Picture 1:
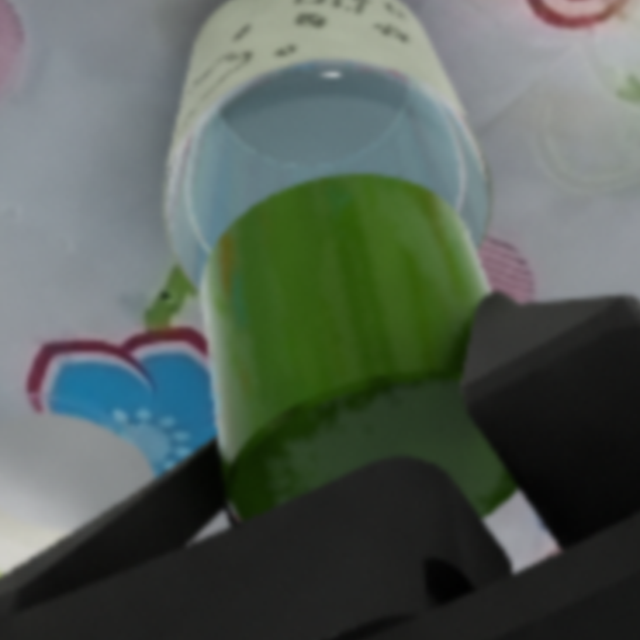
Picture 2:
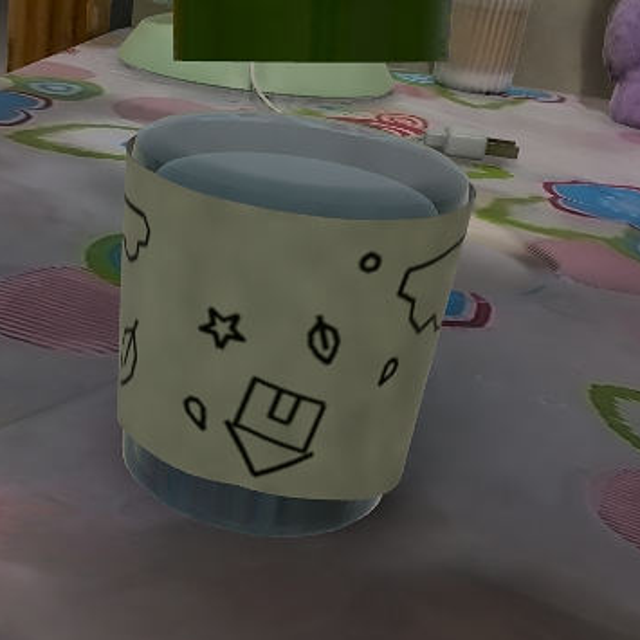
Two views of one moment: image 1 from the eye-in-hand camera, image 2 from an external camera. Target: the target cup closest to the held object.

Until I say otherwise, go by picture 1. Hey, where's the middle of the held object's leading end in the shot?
(339, 281)

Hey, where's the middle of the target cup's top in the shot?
(330, 221)

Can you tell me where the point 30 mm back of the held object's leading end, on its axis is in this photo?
(370, 405)

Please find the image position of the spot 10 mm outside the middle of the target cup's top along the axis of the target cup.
(334, 248)

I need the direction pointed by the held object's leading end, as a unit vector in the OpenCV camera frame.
[-0.17, -0.54, 0.82]

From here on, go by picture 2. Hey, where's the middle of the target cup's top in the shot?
(302, 146)

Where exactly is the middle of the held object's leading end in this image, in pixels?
(309, 60)

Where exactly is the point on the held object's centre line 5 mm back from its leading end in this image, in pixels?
(309, 33)

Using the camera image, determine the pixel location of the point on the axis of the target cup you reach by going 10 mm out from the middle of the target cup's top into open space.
(310, 94)

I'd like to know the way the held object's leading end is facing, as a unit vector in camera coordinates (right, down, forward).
[0.00, 0.97, 0.26]

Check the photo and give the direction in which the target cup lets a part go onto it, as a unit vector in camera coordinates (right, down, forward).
[-0.11, 0.91, 0.40]

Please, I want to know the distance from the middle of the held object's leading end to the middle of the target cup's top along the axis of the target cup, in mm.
15.7 mm

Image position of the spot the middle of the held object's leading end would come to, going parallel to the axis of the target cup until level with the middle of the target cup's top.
(296, 141)

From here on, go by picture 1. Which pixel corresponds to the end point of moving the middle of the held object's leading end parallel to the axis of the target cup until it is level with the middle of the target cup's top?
(333, 236)

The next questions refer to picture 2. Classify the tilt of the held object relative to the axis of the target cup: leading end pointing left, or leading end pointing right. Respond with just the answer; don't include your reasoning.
right

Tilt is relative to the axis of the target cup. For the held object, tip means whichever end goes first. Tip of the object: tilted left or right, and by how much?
Right by 7°

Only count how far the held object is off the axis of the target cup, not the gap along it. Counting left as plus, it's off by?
1.3 mm

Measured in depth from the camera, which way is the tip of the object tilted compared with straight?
Toward the camera

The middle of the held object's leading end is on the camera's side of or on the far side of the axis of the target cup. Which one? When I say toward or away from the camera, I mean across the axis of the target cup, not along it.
far side
